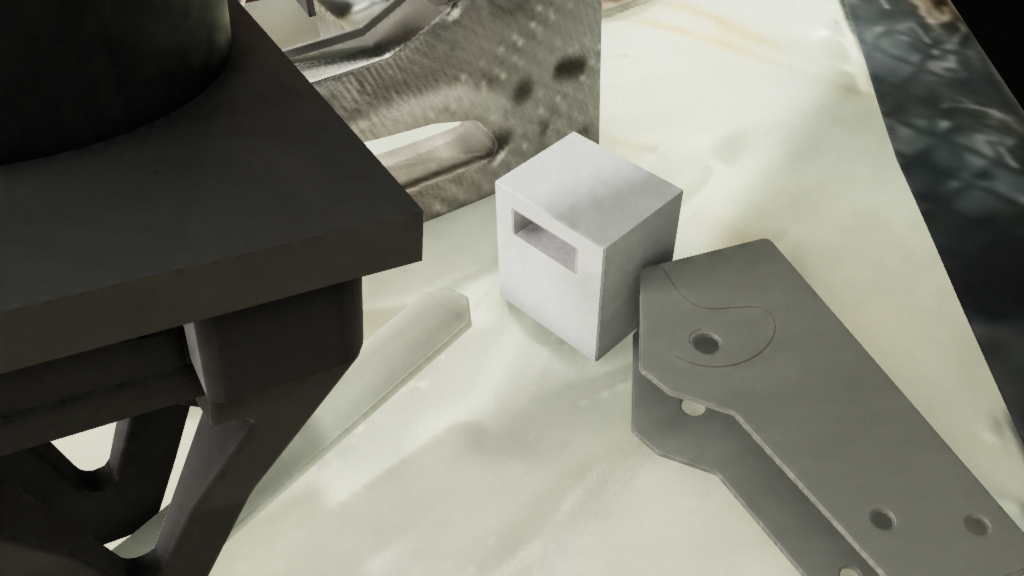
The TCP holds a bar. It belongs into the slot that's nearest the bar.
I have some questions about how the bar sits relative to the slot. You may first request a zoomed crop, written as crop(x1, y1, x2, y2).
crop(260, 60, 660, 460)
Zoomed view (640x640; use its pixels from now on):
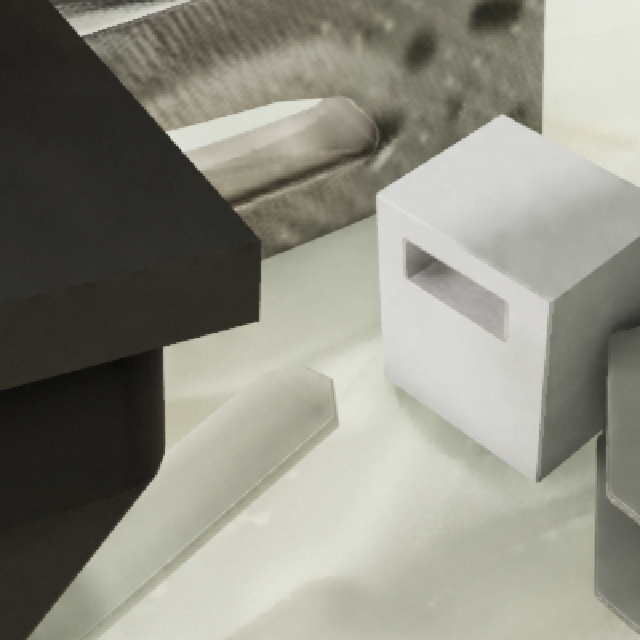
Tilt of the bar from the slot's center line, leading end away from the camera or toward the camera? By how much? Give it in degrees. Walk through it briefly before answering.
If it were straight, the bar would be seen about 64° from end-on
It's seen about 71° from end-on
Its tail end leans 71 - 64 = 7° away from the camera, so its leading end points toward the camera
Answer: toward, 7°
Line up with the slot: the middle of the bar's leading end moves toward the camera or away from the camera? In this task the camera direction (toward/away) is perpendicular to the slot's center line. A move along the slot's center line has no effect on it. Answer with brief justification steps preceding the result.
Leading end at (324, 376), slot at (454, 289)
Gap along the axis ≈ 28.1 mm
Pushed straight in, it lands at (461, 280)
Its miss has a component of 11.2 px toward the camera
Scale that way ≈ 3.62 px/mm
Offset = 11.2 / 3.62 = 3.1 mm
Answer: away
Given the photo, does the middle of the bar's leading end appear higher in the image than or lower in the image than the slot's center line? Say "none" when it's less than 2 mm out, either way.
none
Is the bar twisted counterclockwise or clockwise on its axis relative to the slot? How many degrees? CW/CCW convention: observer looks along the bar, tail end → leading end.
counterclockwise, 4°
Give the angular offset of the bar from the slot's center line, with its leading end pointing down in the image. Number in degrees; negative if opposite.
-5
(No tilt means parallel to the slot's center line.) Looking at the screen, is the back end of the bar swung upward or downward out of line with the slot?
downward
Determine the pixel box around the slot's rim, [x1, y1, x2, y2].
[405, 239, 505, 340]
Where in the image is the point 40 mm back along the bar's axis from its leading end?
(100, 565)
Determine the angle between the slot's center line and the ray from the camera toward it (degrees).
57°
